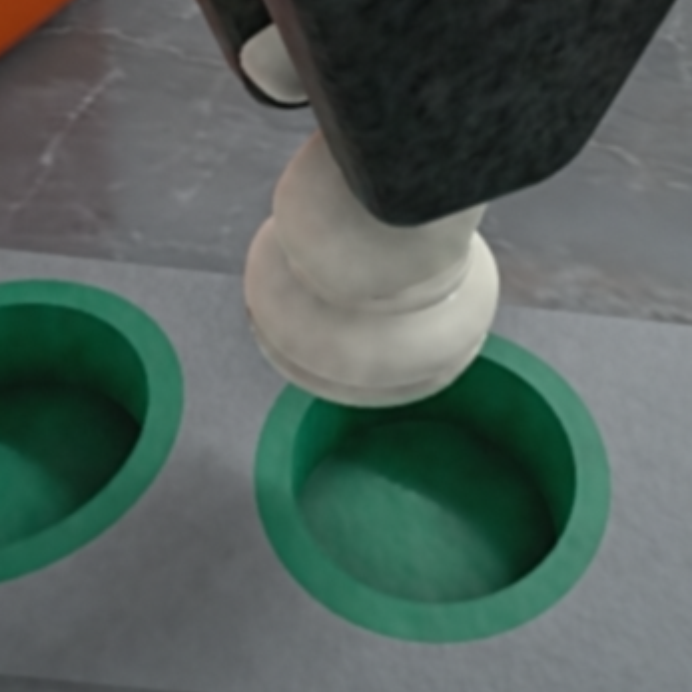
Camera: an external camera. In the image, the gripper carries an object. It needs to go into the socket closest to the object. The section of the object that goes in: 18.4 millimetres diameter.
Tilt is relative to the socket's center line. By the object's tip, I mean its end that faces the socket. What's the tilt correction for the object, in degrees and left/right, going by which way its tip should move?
3° right
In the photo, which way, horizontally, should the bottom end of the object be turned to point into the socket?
Right
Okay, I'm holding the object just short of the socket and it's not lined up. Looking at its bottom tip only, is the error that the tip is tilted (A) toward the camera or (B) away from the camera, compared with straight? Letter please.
A
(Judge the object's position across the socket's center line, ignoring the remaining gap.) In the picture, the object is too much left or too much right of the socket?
Too much left
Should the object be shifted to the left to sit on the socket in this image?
No
